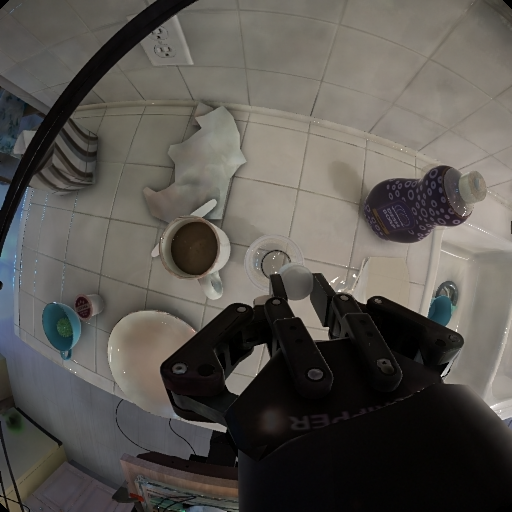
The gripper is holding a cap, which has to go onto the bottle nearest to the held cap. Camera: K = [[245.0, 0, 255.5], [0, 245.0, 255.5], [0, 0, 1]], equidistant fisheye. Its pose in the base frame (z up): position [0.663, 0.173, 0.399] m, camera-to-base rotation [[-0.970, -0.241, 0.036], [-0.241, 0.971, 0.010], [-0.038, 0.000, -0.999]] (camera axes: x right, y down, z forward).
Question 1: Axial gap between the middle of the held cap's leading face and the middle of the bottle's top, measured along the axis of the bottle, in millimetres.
Can't tell exactly when looking along the axis: about 12 to 33 mm. A look from the side would help.

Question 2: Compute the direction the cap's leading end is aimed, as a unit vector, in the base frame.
[0.11, -0.07, -0.99]
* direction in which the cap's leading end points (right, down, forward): [-0.05, -0.09, 0.99]

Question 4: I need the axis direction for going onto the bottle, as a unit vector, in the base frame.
[0.00, 0.00, -1.00]

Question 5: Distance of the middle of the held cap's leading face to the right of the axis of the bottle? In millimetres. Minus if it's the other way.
10.9

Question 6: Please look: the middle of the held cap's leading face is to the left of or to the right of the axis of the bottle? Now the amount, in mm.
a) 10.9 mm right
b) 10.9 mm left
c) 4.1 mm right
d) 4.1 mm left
a
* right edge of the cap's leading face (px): (310, 279)

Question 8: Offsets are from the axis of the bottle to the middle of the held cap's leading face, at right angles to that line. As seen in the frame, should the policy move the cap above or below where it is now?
Above

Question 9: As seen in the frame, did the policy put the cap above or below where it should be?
Below

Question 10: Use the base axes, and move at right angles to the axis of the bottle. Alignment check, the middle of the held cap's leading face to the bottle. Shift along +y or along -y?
-y
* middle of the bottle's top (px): (276, 265)

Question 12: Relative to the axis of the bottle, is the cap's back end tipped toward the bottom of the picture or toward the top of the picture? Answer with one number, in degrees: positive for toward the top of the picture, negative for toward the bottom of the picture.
-5.4
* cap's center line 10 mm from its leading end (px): (296, 282)

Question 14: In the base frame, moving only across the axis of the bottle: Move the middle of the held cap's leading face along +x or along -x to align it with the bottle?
+x
